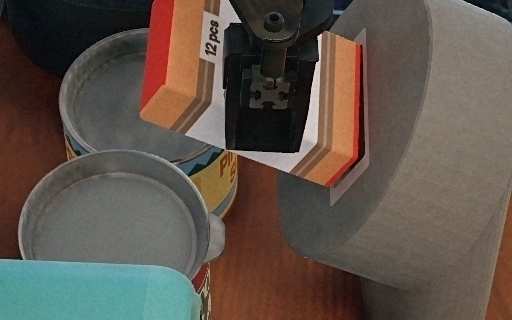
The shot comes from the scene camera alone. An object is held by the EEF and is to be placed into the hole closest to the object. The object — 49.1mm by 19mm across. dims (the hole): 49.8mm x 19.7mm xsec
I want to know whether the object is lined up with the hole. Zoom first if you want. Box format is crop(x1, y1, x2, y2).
crop(110, 0, 400, 290)
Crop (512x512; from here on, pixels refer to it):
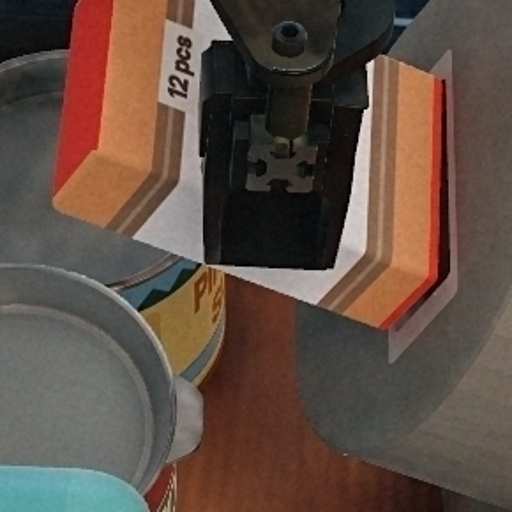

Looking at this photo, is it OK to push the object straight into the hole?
No. Turn the object 4° counterclockwise, as seen from its rear end. Then slide it straight in.

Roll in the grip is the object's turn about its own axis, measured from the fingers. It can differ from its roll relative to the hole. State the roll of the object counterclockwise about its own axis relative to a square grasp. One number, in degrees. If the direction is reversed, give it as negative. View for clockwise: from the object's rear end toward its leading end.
-9

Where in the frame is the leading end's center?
(416, 204)

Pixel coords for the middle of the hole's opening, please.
(420, 203)

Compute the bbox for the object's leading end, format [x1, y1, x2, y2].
[386, 78, 445, 333]

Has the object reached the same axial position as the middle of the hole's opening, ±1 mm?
yes

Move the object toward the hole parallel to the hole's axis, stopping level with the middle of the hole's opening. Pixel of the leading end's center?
(419, 205)

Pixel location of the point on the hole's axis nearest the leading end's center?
(417, 202)
